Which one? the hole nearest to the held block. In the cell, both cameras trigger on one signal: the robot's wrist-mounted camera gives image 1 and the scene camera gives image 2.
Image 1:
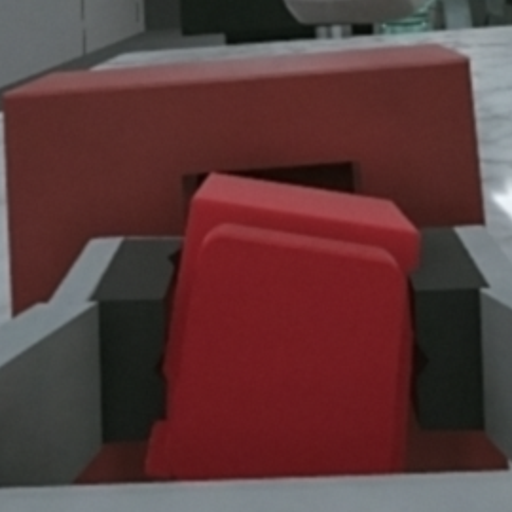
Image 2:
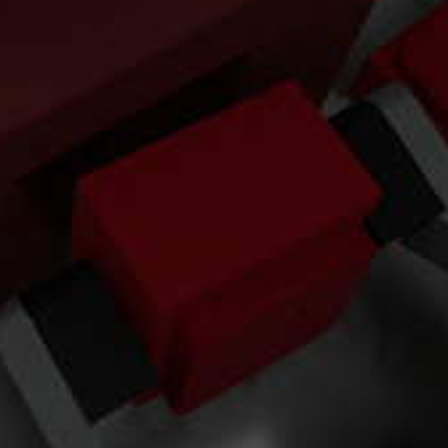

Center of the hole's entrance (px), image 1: (277, 260)
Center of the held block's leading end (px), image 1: (287, 289)
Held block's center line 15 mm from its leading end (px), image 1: (289, 332)
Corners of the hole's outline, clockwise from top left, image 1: (181, 174), (360, 160), (375, 347), (193, 362)
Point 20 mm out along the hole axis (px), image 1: (276, 338)
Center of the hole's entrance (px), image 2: (136, 150)
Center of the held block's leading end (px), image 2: (174, 189)
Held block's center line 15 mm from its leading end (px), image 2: (236, 279)
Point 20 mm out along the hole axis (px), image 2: (215, 278)
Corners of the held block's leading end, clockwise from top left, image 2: (74, 177), (293, 76), (250, 199), (65, 293)
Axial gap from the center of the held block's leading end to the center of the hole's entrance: 7 mm
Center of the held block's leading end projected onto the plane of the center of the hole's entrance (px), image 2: (147, 146)
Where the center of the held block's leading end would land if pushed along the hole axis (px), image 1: (287, 265)

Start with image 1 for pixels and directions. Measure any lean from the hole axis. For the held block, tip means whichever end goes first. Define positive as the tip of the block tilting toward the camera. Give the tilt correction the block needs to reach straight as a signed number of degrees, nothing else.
11

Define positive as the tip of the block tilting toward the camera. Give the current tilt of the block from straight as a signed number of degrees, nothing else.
-11

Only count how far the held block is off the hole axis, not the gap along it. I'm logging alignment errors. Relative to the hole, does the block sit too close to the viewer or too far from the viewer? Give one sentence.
It sits too far from the viewer.

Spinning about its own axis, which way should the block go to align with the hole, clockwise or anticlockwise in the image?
It should go anticlockwise.

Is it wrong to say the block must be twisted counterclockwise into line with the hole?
No

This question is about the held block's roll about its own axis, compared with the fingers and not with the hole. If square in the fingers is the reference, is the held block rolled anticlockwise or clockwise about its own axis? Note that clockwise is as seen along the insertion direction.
Clockwise
